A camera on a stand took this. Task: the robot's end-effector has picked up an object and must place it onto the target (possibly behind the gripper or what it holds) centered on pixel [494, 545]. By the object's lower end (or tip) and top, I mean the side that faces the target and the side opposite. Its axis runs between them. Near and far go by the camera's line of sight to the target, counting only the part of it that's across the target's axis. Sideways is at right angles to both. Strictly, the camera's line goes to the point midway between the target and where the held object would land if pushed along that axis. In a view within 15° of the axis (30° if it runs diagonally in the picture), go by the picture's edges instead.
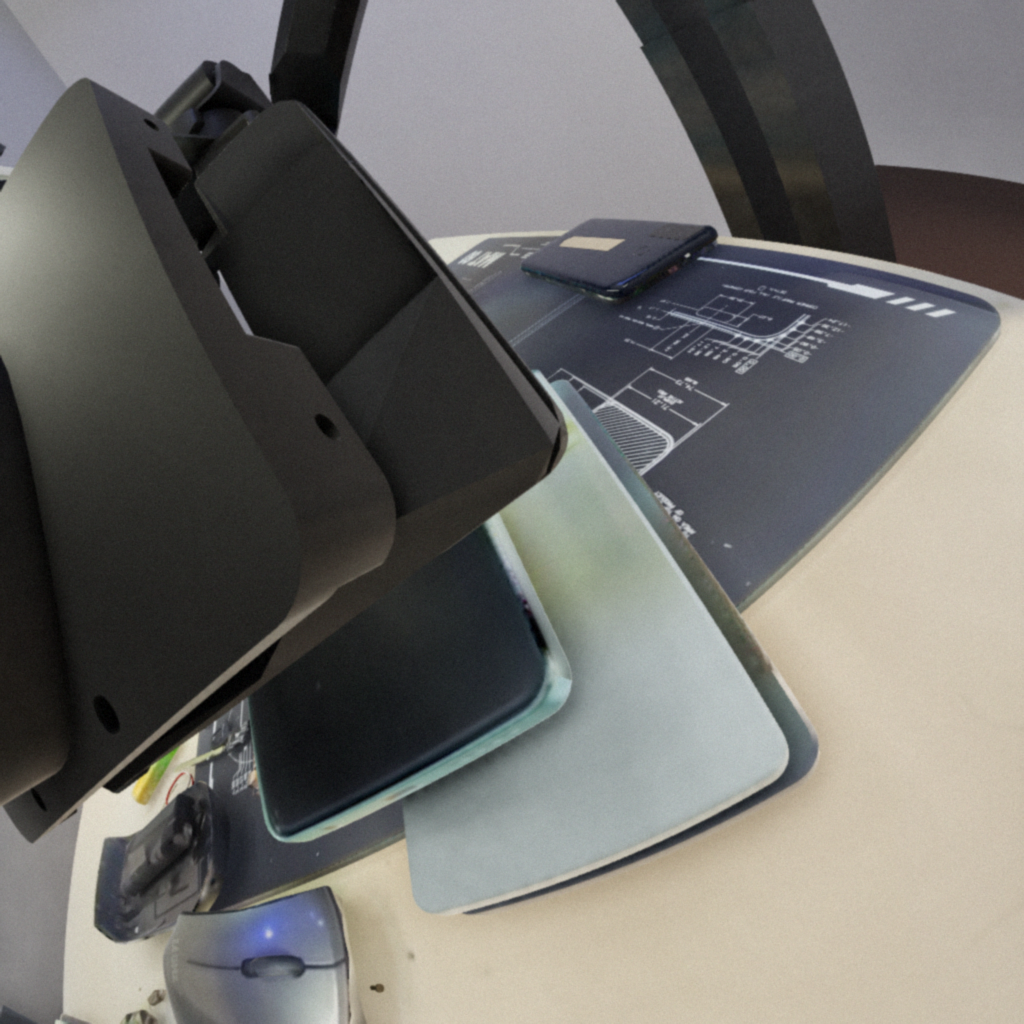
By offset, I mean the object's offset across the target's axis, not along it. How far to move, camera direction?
28.0 mm toward the camera.
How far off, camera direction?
28.0 mm too far from the camera.
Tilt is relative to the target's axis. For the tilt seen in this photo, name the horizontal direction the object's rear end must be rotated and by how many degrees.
Right, 11°
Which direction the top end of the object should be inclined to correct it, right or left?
It should be inclined to the right.
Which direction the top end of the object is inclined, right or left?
It is inclined to the left.
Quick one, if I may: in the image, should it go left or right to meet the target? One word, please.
right
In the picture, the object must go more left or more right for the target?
More right
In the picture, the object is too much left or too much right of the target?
Too much left
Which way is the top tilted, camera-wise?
Toward the camera.
